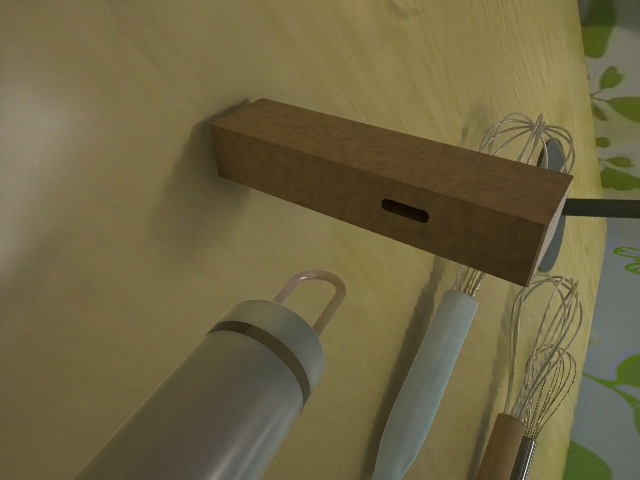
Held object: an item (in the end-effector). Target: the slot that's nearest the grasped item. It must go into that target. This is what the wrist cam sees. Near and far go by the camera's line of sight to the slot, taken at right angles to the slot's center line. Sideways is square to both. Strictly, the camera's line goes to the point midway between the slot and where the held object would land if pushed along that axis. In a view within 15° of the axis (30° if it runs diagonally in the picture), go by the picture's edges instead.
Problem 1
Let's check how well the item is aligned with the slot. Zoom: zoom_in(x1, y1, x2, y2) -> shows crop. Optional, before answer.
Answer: zoom_in(210, 100, 520, 410)
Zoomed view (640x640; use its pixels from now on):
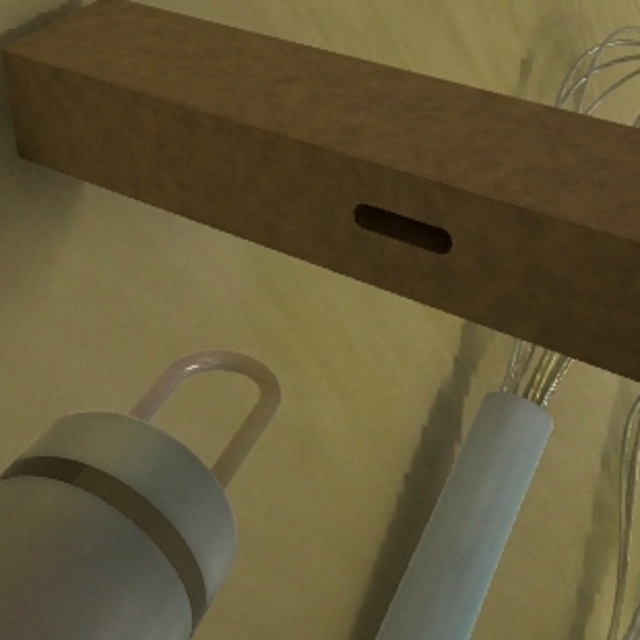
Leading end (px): x=244, y=357
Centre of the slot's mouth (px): x=401, y=228
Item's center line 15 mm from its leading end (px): x=172, y=452
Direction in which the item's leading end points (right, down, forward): [0.43, -0.50, 0.75]
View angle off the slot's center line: 39°
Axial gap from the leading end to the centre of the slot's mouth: 35.8 mm
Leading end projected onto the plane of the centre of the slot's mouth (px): x=405, y=194

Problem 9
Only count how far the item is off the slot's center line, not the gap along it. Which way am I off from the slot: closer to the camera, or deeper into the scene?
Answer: Closer to the camera.

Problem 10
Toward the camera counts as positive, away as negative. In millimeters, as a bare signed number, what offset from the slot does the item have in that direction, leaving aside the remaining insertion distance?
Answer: 4.3

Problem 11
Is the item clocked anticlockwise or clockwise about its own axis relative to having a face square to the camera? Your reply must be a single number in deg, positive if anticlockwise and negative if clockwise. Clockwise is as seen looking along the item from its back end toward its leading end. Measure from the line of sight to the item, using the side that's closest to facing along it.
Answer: 27

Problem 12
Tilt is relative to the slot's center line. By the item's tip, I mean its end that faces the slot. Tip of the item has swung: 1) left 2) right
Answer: 1

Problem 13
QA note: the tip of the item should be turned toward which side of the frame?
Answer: Right

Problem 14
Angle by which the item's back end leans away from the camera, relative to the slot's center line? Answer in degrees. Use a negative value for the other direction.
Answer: -7
